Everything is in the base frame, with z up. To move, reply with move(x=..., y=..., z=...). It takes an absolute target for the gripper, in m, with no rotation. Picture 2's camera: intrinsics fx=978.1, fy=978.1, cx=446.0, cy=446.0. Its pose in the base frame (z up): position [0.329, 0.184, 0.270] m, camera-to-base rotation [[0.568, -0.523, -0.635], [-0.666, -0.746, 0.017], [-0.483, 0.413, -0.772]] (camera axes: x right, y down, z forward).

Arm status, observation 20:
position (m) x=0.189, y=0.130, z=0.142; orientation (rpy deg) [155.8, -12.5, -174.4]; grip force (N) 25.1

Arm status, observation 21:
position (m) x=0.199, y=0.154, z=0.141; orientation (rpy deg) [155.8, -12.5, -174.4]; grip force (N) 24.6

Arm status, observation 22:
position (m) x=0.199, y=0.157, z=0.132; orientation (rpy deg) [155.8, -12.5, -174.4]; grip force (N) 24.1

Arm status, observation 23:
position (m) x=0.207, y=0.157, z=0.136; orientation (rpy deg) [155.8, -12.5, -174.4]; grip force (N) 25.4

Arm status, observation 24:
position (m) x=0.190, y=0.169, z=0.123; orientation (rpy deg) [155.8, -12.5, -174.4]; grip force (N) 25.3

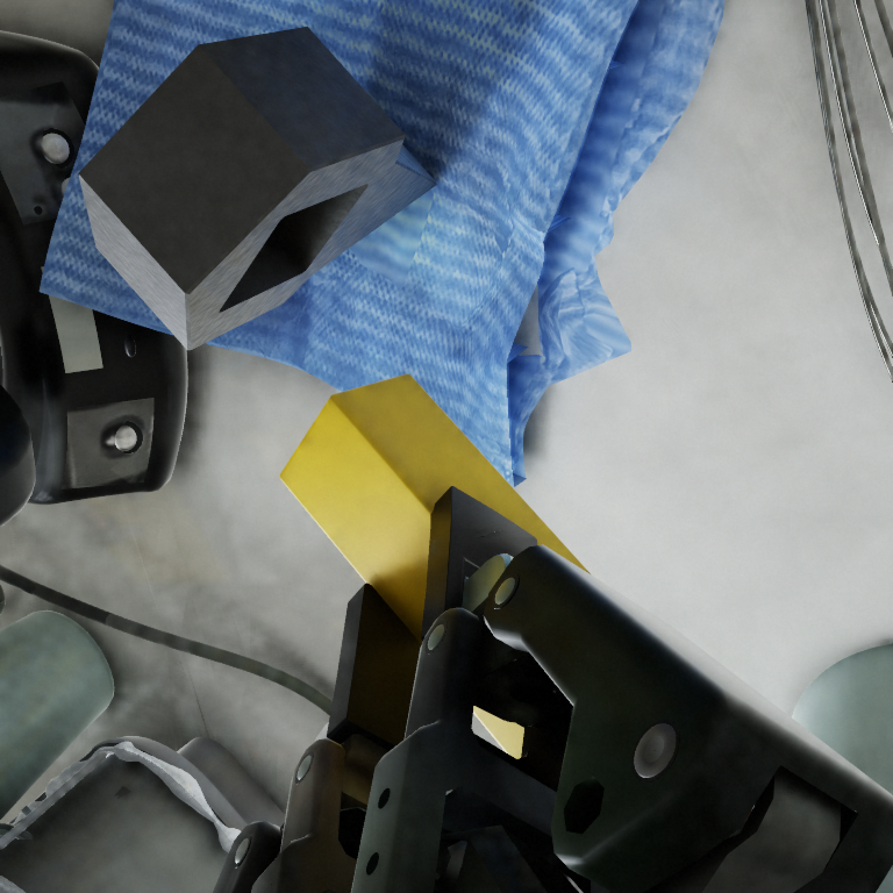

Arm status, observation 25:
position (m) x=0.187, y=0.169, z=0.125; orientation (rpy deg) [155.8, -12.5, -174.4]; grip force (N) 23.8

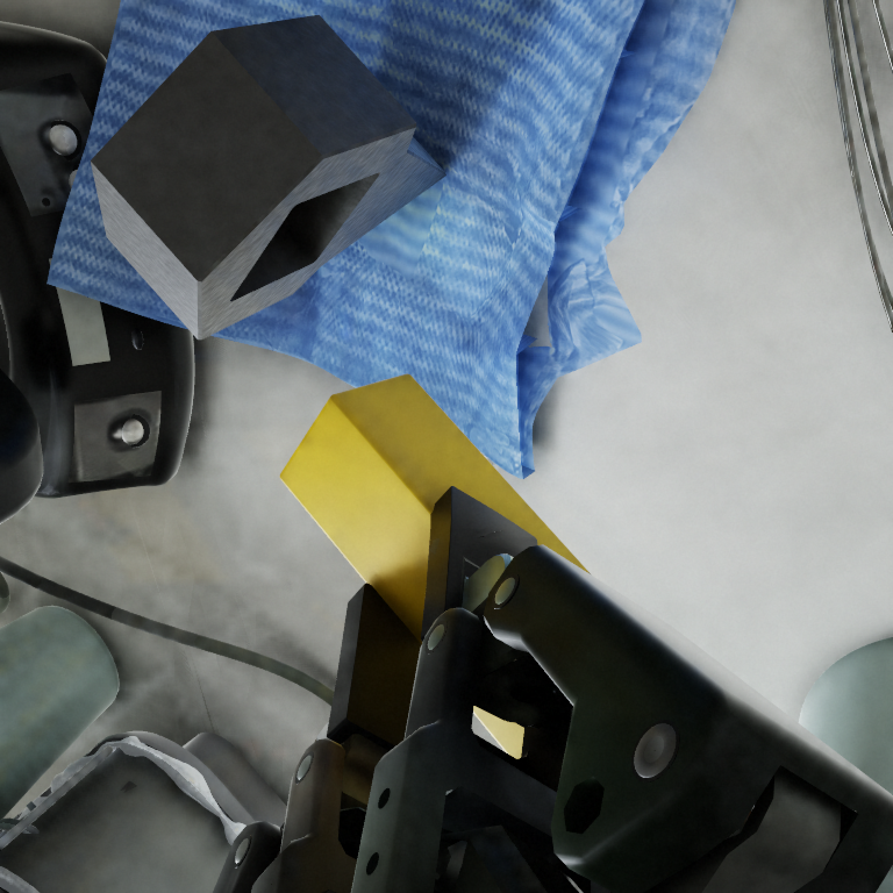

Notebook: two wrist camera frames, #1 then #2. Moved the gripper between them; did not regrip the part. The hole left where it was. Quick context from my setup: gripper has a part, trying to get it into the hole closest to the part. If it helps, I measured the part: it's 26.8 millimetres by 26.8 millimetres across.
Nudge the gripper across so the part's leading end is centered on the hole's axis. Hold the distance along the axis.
move(x=0.203, y=0.169, z=0.110)
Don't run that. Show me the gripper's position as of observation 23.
x=0.207, y=0.157, z=0.136
